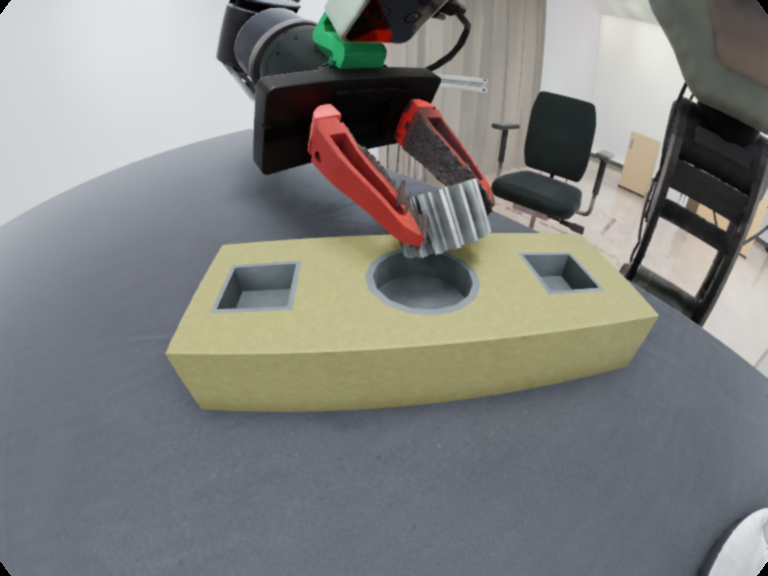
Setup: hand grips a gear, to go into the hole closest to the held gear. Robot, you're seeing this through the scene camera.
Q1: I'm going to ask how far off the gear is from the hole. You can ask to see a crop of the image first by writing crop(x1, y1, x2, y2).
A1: crop(330, 160, 540, 370)
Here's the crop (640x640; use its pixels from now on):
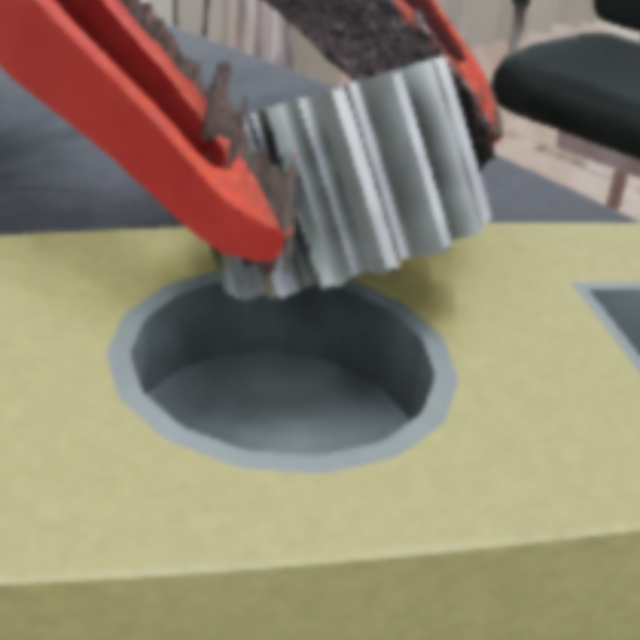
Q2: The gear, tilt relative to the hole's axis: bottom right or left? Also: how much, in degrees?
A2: 23 deg right
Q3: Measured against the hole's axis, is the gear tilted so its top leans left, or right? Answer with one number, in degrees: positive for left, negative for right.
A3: 23
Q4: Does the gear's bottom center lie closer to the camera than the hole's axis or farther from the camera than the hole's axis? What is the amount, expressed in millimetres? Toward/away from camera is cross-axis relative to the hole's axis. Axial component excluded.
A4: 13 mm farther
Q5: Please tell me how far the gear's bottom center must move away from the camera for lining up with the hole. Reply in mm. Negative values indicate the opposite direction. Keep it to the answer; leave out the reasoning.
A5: -13
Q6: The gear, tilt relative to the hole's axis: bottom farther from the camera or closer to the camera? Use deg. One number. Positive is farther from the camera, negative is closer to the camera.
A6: -19
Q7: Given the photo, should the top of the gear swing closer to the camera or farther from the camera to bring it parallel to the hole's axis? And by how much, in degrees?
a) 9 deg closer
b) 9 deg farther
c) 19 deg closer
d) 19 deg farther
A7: c
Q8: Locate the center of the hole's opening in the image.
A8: [284, 355]
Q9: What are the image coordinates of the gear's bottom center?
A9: [358, 254]
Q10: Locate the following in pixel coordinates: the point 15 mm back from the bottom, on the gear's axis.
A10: [329, 160]
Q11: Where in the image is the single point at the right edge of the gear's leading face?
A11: [491, 216]
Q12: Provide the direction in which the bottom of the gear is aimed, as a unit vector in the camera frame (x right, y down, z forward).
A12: [0.32, 0.92, 0.24]
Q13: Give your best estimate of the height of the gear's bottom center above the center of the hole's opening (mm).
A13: 11
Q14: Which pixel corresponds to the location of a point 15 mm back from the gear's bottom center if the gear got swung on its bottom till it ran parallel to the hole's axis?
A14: [369, 164]
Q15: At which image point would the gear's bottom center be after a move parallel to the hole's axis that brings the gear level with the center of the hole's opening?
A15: [350, 315]
